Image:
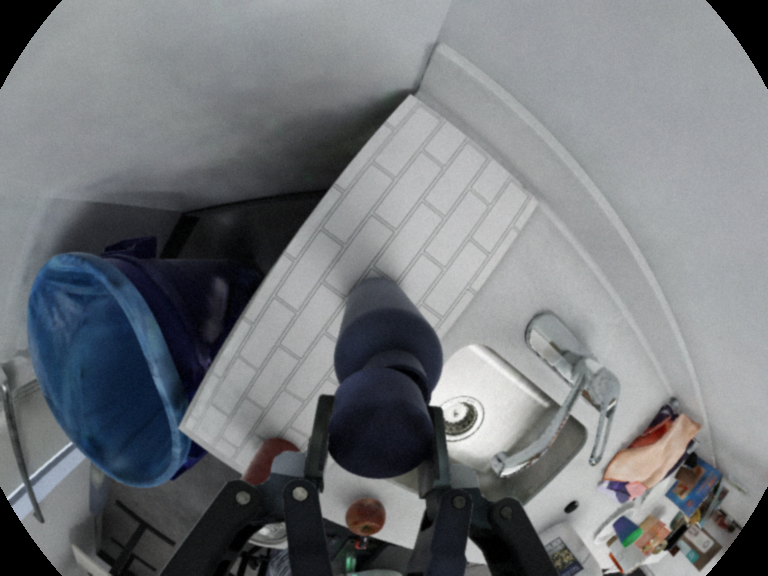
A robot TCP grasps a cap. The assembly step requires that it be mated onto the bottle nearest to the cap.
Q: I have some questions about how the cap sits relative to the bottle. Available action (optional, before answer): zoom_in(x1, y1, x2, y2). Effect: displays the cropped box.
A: zoom_in(290, 320, 490, 520)
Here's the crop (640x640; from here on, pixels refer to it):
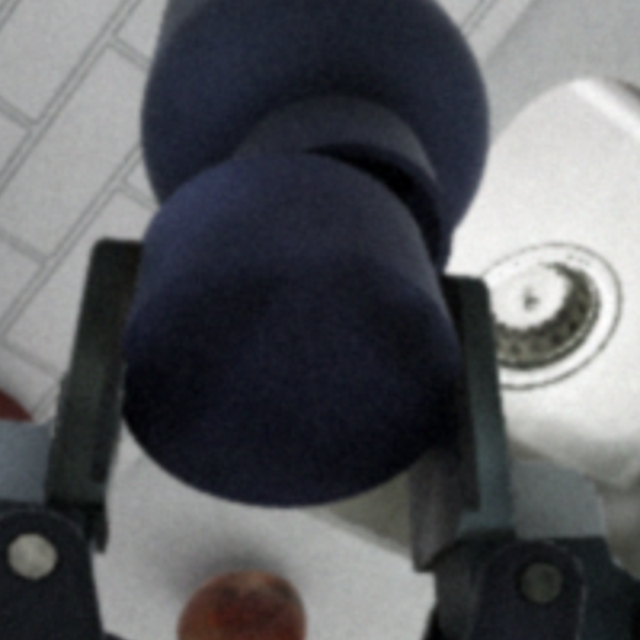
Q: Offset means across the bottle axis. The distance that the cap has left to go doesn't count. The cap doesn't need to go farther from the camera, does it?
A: Yes, it does.
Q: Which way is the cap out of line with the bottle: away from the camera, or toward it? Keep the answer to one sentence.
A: It is out of line toward the camera.
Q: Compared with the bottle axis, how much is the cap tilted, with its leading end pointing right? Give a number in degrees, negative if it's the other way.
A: 1.1
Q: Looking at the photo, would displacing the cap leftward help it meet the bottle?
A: No
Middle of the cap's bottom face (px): (281, 279)
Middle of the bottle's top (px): (341, 246)
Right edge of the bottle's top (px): (454, 226)
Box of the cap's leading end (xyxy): [135, 149, 426, 390]
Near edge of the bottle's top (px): (326, 144)
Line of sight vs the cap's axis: 32.6°
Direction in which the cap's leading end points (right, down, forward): [-0.05, -0.17, 0.98]
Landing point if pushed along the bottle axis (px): (277, 235)
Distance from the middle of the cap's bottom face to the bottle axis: 10.4 mm
